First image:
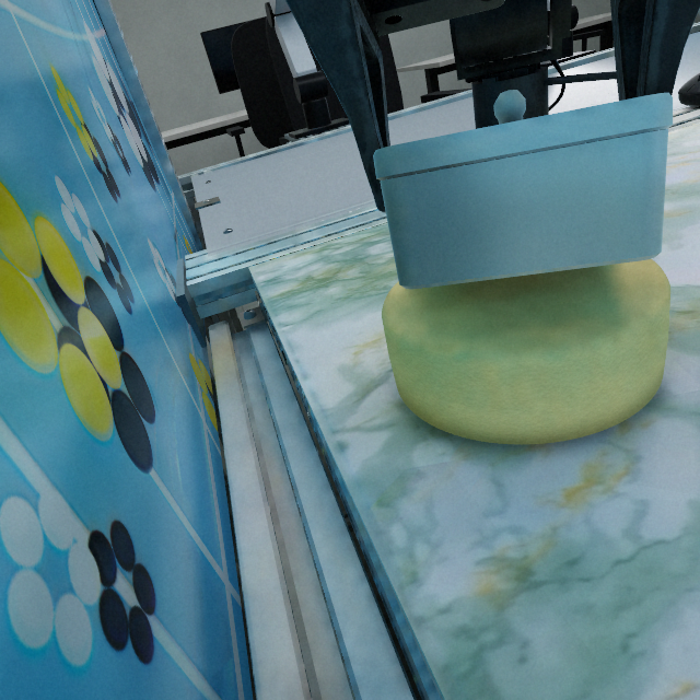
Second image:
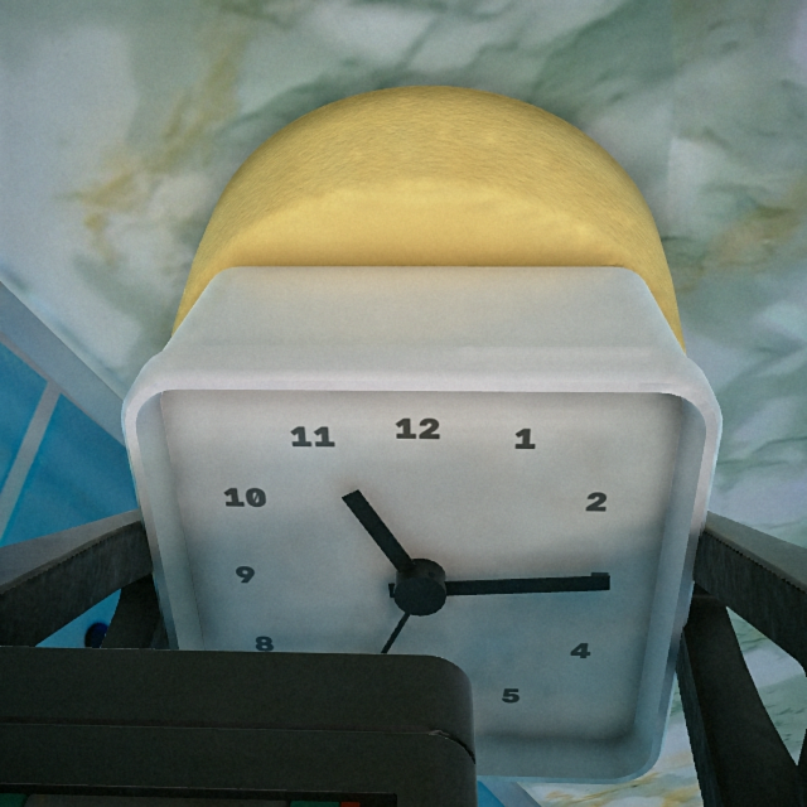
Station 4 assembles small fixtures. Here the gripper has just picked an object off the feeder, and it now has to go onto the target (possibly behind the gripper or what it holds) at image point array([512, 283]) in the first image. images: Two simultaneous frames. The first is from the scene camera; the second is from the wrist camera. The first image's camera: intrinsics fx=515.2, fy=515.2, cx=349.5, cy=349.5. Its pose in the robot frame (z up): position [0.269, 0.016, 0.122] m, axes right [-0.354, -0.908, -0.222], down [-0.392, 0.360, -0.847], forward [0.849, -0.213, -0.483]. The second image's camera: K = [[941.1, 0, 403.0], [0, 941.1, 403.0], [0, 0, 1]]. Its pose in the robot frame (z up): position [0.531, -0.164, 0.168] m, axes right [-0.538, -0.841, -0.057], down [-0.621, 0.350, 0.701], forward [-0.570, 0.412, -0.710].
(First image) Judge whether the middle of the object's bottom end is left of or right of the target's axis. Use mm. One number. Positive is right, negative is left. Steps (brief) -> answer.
Leading end at (513,257), target at (512,283)
Gap along the axis ≈ 10.5 mm
Pushed straight on, it lands at (515,284)
Its miss has a component of 2.6 px right
Scale that way ≈ 2.8 px/mm
Offset = 2.6 / 2.8 = 0.9 mm
=> 0.9

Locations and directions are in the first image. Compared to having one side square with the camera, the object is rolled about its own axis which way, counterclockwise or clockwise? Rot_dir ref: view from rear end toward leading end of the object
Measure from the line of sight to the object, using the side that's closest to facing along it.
counterclockwise

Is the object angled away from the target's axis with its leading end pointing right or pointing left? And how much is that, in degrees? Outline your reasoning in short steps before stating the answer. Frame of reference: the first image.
Leading end at (513,257)
50 mm back along its center line: (502,110)
If it were straight, that would be at (502,111)
The difference has a component of 0.4 px left
At about 3.23 px/mm, that's 0.4 / 3.23 = 0.1 mm
Its rear end leans asin(0.1 / 50) = 0° that way
=> 0°

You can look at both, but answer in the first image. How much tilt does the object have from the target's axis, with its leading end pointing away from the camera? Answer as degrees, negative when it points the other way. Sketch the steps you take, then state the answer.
If it were straight, the object would be seen about 68° from end-on
It's seen about 81° from end-on
Its rear end leans 81 - 68 = 13° away from the camera, so its leading end points towards the camera
=> -13
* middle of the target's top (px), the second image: (424,408)
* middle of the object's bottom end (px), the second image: (426,451)
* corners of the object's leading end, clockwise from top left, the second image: (202,263), (653,263), (610,604), (248,598)
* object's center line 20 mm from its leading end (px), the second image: (423,516)
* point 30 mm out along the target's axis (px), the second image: (417,529)
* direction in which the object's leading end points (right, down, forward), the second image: [0.05, -0.52, 0.86]
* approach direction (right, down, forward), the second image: [0.06, -0.70, 0.71]
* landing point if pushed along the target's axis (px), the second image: (428,411)

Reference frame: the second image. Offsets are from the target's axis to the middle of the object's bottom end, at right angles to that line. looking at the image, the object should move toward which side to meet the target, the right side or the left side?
the left side

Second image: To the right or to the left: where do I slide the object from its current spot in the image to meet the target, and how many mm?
To the left, 0.9 mm
